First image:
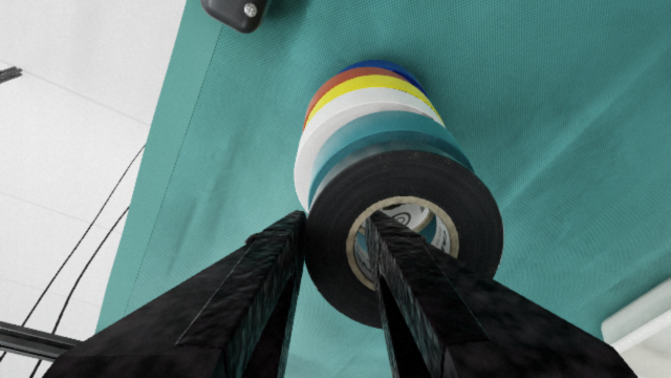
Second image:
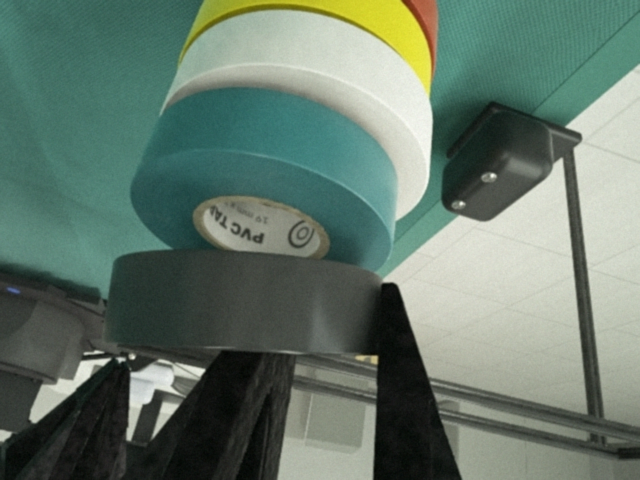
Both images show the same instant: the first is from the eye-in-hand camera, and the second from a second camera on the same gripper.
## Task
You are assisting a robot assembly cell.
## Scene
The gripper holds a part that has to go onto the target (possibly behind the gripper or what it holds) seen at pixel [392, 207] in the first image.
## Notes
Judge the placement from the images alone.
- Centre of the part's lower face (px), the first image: (395, 226)
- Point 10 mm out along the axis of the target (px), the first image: (395, 223)
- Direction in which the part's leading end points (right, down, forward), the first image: [0.05, -0.30, 0.95]
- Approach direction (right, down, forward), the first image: [0.00, -0.56, 0.83]
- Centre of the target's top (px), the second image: (261, 235)
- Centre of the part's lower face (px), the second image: (253, 274)
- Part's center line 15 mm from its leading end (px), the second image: (248, 333)
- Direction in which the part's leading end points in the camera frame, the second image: [0.05, -0.98, 0.21]
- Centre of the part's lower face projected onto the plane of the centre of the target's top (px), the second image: (262, 235)
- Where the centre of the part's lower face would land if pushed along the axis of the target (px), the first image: (390, 207)
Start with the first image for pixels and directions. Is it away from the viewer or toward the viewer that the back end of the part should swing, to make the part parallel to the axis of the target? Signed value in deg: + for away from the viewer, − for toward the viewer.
17
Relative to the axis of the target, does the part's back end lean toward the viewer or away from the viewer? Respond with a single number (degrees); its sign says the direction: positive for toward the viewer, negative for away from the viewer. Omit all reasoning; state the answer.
17
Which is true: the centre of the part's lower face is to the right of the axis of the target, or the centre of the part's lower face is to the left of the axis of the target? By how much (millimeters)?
Left, 0.5 mm
